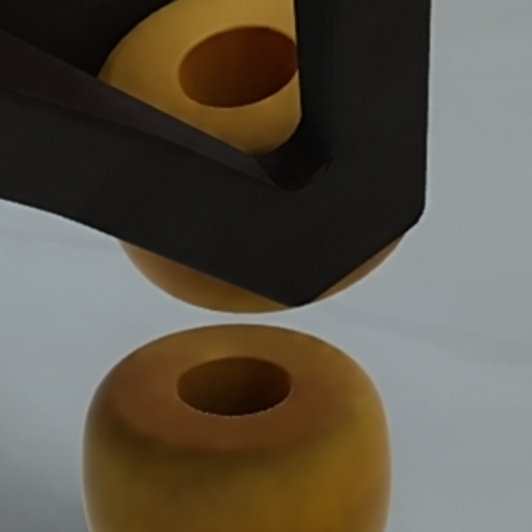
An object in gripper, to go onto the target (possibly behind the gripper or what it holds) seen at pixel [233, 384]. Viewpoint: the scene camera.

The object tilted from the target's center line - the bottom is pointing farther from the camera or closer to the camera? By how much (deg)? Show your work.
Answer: If it were straight, the object would be seen about 61° from end-on
It's seen about 49° from end-on
Its back end leans 61 - 49 = 12° closer to the camera, so its bottom points farther from the camera
Final answer: farther, 12 degrees
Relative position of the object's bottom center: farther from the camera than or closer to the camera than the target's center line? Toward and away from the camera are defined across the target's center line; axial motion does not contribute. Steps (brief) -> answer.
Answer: Bottom at [274, 223], target at [233, 384]
Gap along the axis ≈ 18.6 mm
Pushed straight on, it lands at [279, 404]
Its miss has a component of 21.1 px closer to the camera
Scale that way ≈ 5.63 px/mm
Offset = 21.1 / 5.63 = 3.7 mm
Final answer: closer
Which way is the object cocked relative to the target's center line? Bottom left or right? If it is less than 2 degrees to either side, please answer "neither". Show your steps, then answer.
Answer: Bottom at [274, 223]
10 mm back along its center line: [255, 139]
If it were straight, that would be at [272, 123]
The difference has a component of 17.4 px left
At about 11.48 px/mm, that's 17.4 / 11.48 = 1.5 mm
Its back end leans asin(1.5 / 10) = 9° that way, so its bottom points right
Final answer: right
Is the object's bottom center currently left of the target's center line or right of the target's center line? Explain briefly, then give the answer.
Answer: Bottom at [274, 223], target at [233, 384]
Gap along the axis ≈ 18.6 mm
Pushed straight on, it lands at [279, 404]
Its miss has a component of 45.6 px right
Scale that way ≈ 11.0 px/mm
Offset = 45.6 / 11.0 = 4.1 mm
Final answer: right
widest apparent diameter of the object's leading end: 292 px
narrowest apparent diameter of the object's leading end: 191 px
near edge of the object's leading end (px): [283, 322]
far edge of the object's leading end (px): [266, 129]
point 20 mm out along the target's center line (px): [227, 191]
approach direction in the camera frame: [0.05, 0.85, 0.53]
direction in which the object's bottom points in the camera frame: [0.20, 0.70, 0.69]
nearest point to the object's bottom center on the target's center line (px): [227, 205]
